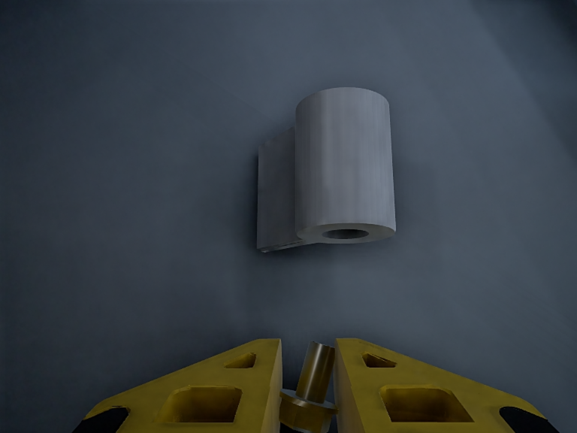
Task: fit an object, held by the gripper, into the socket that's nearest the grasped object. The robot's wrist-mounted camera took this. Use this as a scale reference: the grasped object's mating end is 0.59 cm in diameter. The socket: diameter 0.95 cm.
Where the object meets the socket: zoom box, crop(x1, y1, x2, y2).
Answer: crop(150, 113, 470, 433)
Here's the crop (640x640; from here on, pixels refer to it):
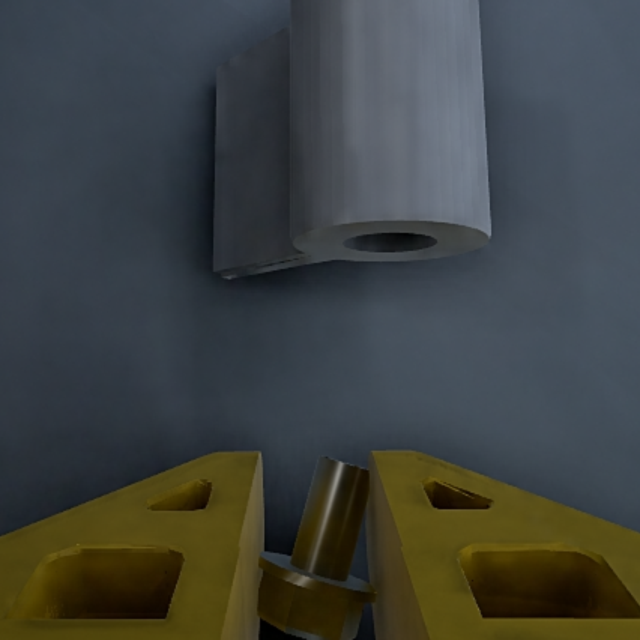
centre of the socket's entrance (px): (389, 243)
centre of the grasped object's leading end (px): (346, 463)
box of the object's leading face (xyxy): [318, 455, 374, 471]
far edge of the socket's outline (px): (388, 252)
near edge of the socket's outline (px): (390, 232)
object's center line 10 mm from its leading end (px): (321, 561)
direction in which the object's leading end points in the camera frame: [0.28, -0.93, 0.22]
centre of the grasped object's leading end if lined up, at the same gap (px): (395, 465)
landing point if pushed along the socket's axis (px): (343, 258)
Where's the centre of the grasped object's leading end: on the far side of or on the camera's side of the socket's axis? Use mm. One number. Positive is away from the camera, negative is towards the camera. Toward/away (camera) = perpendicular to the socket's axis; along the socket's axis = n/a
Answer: +8
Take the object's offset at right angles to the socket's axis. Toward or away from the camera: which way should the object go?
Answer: Toward the camera
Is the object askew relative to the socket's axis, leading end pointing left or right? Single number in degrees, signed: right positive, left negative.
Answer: +16
